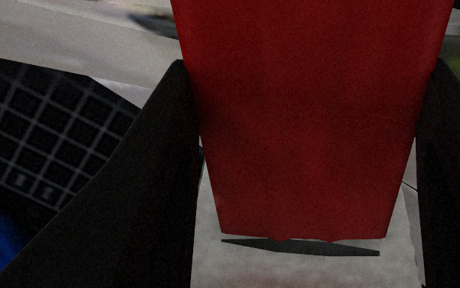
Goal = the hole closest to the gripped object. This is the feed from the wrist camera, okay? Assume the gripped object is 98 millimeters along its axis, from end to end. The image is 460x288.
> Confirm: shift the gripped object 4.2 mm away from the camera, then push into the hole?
Not yet. Swing the gripped object's tail end 3 degrees right and 25 degrees away from the camera, pivoting on its leading end. Then make that move, and slide it straight in.
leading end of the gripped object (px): [302, 234]
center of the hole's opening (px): [300, 247]
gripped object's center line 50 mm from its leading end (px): [306, 130]
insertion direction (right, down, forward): [-0.09, 0.81, 0.58]
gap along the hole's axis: 8.3 mm
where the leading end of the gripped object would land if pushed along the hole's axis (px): [299, 257]
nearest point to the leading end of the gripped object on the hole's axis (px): [304, 224]
